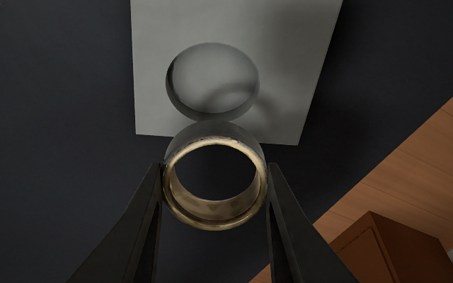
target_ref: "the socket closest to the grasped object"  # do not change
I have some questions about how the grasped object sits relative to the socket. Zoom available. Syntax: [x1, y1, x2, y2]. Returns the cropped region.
[90, 0, 370, 280]
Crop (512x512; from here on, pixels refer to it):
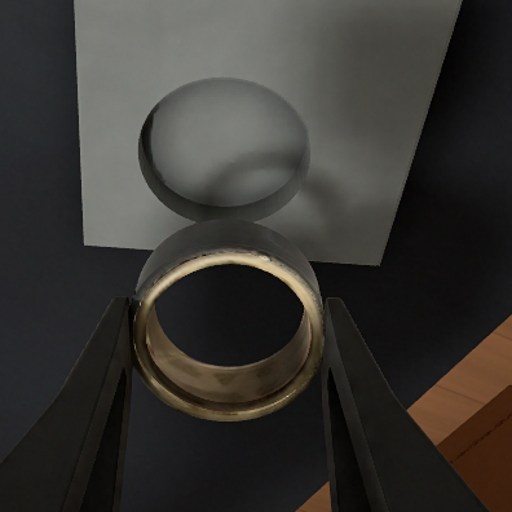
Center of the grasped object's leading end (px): (228, 304)
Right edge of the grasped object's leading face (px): (321, 303)
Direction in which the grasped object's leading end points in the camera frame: [-0.02, -0.39, 0.92]
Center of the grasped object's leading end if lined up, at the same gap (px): (226, 248)
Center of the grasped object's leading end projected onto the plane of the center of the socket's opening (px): (226, 209)
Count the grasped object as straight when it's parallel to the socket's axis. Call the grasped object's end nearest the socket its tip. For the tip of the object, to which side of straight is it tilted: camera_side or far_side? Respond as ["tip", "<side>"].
["tip", "far_side"]
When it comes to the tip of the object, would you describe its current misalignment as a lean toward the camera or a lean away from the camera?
Away
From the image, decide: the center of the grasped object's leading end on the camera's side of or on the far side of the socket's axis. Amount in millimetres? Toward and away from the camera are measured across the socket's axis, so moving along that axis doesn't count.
Far side, 17.5 mm
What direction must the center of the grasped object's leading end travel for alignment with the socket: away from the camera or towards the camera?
Towards
